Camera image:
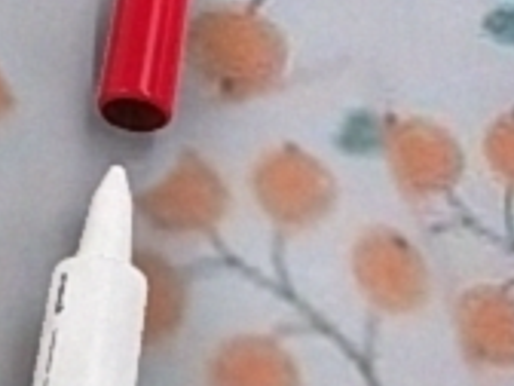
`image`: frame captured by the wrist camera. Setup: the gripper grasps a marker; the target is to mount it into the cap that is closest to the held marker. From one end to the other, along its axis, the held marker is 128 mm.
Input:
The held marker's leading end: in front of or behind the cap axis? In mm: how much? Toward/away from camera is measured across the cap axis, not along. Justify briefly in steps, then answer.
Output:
Leading end at (117, 170), cap at (133, 115)
Gap along the axis ≈ 13.4 mm
Pushed straight in, it lands at (127, 108)
Its miss has a component of 5.6 px toward the viewer
Scale that way ≈ 2.4 px/mm
Offset = 5.6 / 2.4 = 2.3 mm
=> 2.3 mm in front
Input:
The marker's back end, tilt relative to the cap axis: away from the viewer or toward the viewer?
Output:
Toward
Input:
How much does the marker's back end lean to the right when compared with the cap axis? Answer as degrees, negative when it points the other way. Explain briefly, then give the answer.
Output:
Leading end at (117, 170)
30 mm back along its center line: (97, 298)
If it were straight, that would be at (94, 313)
The difference has a component of 1.3 px to the right
At about 5.22 px/mm, that's 1.3 / 5.22 = 0.2 mm
Its back end leans asin(0.2 / 30) = 0° that way
=> 0
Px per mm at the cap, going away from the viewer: 2.4
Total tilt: 16°
